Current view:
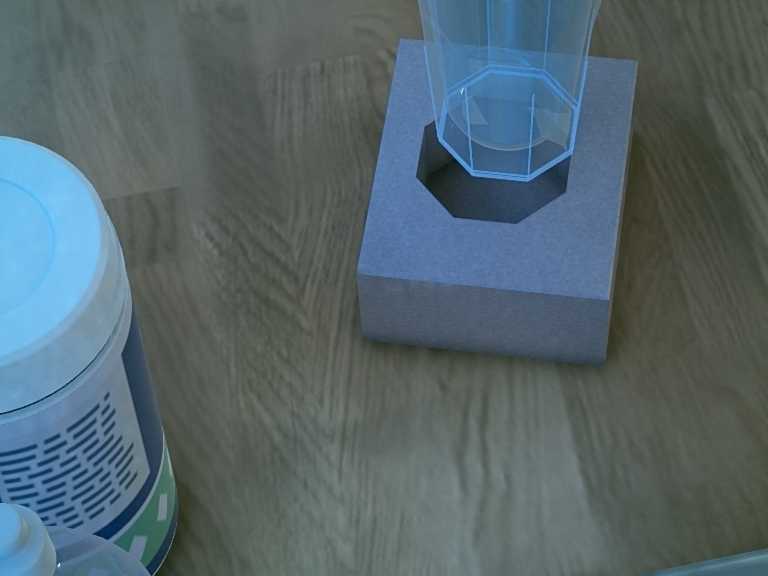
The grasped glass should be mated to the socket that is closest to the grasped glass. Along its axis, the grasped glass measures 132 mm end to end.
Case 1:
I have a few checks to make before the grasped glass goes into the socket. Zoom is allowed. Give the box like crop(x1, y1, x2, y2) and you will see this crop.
crop(340, 0, 710, 370)
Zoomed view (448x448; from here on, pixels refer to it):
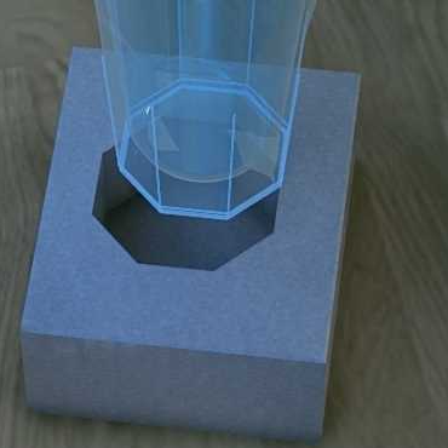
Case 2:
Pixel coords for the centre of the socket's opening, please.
(187, 192)
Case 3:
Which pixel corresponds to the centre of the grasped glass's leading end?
(204, 152)
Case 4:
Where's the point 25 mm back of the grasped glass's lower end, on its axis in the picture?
(204, 109)
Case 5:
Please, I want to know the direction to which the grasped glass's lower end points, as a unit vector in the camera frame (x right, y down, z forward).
[0.03, 0.55, 0.83]
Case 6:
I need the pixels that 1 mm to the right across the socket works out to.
2.8
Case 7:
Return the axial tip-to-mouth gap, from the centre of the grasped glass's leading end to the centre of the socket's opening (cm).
0.30
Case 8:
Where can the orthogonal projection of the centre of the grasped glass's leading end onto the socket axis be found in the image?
(187, 187)
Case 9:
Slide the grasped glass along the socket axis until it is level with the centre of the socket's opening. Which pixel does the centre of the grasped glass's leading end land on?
(204, 157)
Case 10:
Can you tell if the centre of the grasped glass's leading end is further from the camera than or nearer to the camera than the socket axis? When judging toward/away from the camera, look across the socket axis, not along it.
Further
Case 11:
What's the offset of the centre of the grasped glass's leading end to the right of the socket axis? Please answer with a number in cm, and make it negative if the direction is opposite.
0.60
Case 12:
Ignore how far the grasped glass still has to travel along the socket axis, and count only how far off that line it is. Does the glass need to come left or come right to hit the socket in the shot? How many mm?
Left, 6.0 mm
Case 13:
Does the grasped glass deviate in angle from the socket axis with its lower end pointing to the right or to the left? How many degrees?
0.5° left
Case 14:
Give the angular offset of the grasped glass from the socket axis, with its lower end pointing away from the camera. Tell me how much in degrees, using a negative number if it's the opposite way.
-0.7
